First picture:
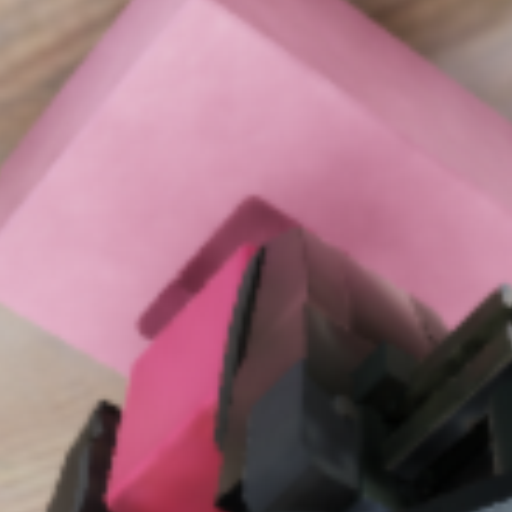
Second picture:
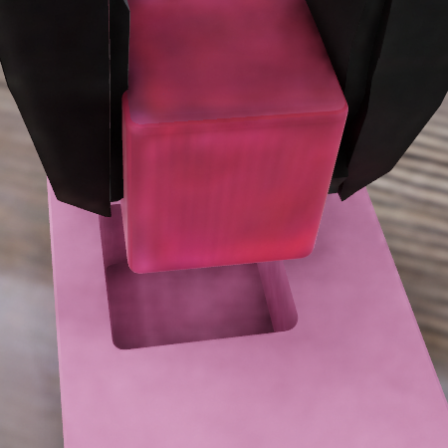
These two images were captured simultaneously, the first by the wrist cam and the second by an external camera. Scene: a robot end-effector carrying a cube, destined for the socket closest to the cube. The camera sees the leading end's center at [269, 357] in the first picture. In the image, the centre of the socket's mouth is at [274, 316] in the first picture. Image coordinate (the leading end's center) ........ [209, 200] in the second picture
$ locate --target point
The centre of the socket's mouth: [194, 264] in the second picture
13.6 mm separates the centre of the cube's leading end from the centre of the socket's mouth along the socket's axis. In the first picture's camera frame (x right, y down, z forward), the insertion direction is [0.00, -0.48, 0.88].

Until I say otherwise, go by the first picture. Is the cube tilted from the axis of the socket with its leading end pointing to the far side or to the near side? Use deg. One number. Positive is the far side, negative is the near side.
1.0

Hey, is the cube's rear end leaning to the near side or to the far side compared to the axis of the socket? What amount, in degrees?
Near side, 1.0 degrees

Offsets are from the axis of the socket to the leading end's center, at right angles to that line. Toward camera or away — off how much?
3.3 mm toward the camera.
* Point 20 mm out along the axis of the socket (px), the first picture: [273, 405]
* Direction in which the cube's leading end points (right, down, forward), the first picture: [0.02, -0.47, 0.88]
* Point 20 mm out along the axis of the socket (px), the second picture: [200, 184]
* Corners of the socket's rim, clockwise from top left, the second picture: [96, 203], [263, 191], [302, 331], [113, 350]
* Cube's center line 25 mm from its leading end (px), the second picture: [220, 75]
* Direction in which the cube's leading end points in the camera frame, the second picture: [-0.04, 0.60, 0.80]
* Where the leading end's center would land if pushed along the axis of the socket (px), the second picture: [204, 252]
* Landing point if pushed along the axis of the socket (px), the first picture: [270, 299]
